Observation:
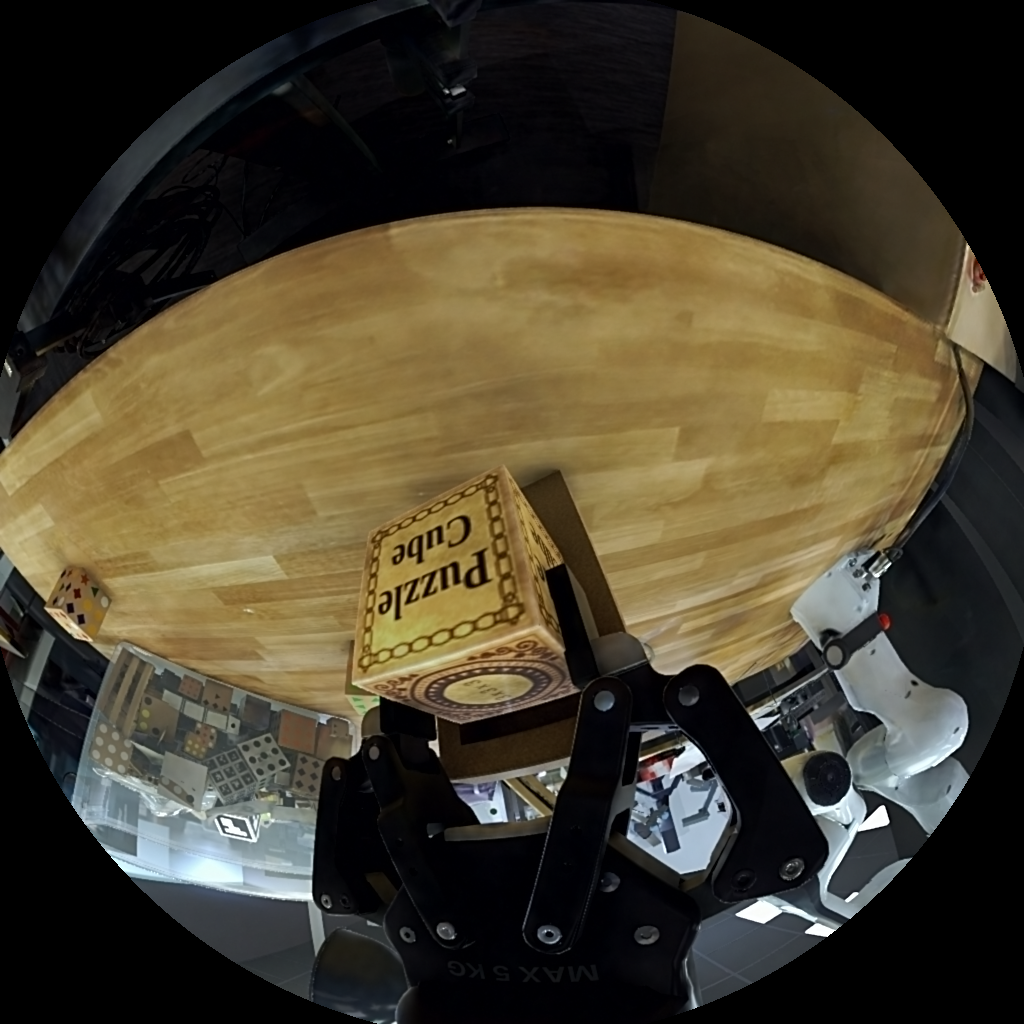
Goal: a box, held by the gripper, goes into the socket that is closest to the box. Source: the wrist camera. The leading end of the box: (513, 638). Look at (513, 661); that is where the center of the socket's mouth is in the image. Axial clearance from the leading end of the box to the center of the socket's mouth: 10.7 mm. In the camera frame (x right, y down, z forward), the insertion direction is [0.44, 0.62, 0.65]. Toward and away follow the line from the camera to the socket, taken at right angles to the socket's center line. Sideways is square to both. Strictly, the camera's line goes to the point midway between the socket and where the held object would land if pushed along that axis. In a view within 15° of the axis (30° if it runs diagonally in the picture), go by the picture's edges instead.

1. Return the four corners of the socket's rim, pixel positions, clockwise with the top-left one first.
(450, 622), (561, 577), (600, 708), (461, 745)
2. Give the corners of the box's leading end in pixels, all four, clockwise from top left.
(450, 601), (562, 555), (601, 684), (460, 724)
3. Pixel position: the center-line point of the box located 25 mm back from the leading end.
(483, 613)
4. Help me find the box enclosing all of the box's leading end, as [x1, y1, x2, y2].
[450, 555, 601, 724]
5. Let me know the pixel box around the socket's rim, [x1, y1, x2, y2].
[450, 577, 600, 745]
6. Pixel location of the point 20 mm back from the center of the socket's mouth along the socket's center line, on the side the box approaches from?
(490, 645)
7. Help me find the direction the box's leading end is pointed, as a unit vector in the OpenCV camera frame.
[0.43, 0.61, 0.67]
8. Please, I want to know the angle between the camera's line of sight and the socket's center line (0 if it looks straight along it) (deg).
32.0
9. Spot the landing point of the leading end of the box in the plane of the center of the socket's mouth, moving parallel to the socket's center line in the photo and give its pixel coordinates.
(524, 647)
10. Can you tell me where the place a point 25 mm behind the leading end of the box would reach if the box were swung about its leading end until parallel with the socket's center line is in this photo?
(483, 613)
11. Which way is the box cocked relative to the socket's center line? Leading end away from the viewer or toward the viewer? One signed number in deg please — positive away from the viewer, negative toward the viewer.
0.8
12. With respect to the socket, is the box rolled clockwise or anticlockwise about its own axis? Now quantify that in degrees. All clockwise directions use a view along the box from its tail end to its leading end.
0.7° clockwise
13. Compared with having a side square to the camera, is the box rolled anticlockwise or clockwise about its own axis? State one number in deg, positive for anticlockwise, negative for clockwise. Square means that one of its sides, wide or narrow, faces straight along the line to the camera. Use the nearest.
-35.9
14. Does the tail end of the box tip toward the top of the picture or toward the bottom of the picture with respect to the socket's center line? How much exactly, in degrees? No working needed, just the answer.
0.3° down
